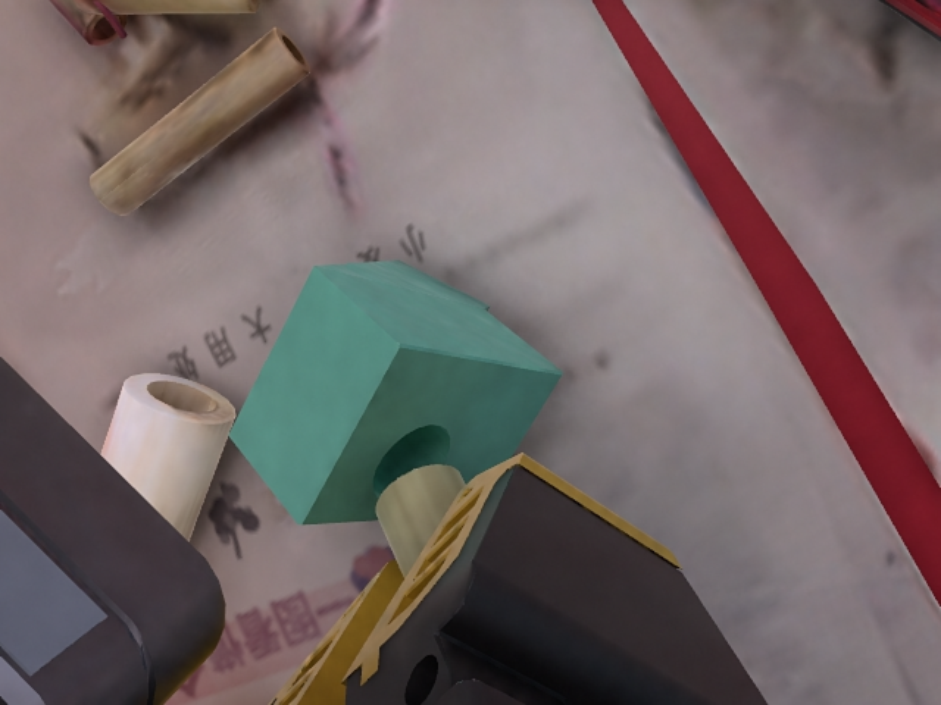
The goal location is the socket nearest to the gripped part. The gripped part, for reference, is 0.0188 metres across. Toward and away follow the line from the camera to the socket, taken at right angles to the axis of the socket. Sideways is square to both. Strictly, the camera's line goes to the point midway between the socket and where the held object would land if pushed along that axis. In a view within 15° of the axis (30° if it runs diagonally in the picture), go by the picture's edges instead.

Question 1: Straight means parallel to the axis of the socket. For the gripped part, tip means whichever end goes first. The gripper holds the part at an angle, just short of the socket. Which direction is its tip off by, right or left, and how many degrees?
Right, 15 degrees
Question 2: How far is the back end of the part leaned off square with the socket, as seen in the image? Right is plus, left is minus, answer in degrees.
-15°
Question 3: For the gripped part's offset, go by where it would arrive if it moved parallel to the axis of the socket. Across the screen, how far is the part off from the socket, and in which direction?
3.3 mm to the left
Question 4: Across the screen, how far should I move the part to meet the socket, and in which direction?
3.3 mm to the right
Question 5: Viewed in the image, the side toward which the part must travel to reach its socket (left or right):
Right
